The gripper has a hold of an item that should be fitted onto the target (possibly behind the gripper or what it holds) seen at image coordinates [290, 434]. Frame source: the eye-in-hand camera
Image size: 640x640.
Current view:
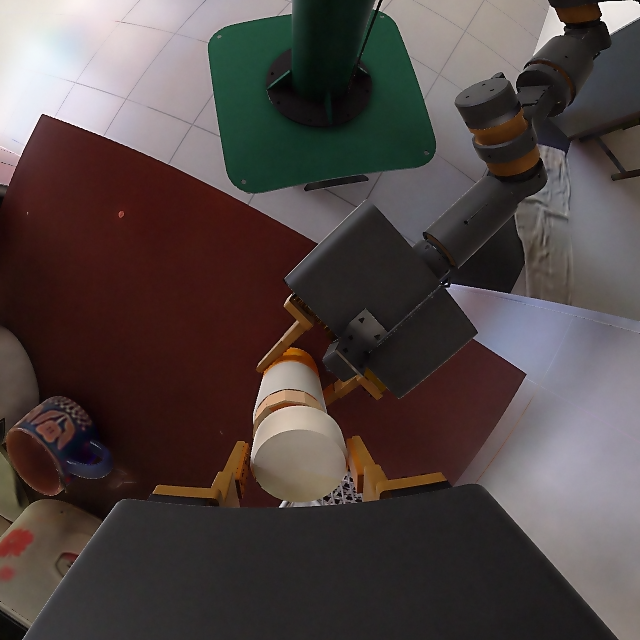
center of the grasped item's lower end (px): (298, 445)
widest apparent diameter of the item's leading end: 89 px
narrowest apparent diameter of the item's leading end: 74 px
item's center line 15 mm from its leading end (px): (299, 460)
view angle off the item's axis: 32°
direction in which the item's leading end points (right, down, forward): [-0.07, -0.18, 0.98]
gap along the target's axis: 19.4 mm
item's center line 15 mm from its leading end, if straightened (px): (299, 459)
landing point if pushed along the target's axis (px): (298, 429)
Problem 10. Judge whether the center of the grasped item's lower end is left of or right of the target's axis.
right
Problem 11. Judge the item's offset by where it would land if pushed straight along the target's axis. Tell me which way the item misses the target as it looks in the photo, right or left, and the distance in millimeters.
Right, 5.2 millimeters
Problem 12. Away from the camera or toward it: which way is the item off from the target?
toward
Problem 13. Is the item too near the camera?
Yes
